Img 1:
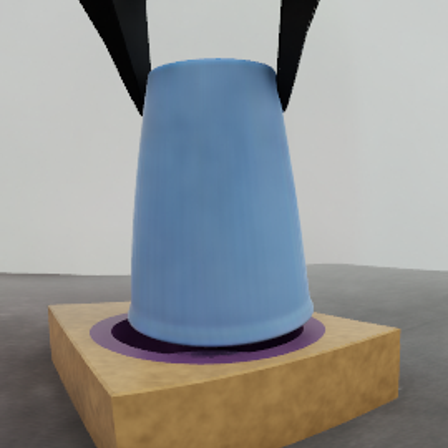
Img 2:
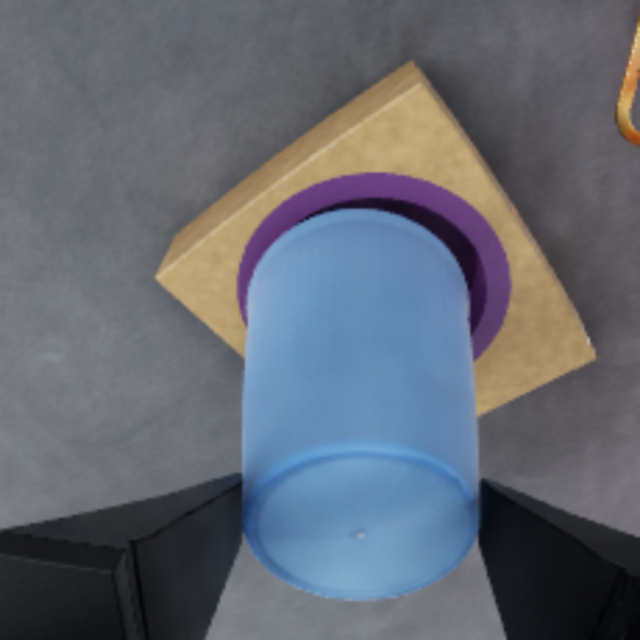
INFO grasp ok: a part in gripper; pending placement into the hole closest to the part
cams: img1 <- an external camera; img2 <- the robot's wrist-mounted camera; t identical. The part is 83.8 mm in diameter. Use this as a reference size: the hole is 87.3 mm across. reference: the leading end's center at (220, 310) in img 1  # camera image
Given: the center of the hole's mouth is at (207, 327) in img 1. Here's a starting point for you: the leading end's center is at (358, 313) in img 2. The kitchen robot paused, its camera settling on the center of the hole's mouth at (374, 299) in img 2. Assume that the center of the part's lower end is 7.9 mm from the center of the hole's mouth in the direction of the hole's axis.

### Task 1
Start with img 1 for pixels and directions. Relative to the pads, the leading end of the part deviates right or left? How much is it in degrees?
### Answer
1 degree right

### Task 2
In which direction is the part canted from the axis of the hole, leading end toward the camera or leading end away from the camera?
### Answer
away

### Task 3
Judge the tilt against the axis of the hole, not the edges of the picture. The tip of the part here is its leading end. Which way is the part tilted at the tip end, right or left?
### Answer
Right

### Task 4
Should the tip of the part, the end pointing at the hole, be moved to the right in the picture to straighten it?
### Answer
No

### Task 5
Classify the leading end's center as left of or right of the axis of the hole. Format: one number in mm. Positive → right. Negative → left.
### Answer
6.3

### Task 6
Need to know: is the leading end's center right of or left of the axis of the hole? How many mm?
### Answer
6.3 mm right

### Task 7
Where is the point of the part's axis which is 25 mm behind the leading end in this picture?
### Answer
(218, 258)

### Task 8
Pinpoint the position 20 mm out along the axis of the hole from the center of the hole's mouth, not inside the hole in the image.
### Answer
(206, 285)

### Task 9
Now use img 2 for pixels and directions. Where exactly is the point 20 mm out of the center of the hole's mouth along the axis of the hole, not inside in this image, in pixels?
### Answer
(375, 332)

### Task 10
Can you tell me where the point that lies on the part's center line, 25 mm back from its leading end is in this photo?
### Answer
(358, 348)

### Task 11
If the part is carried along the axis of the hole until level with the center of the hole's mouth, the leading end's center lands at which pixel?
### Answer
(358, 301)

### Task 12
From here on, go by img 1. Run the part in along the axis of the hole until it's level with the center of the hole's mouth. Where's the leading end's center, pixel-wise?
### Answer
(221, 327)
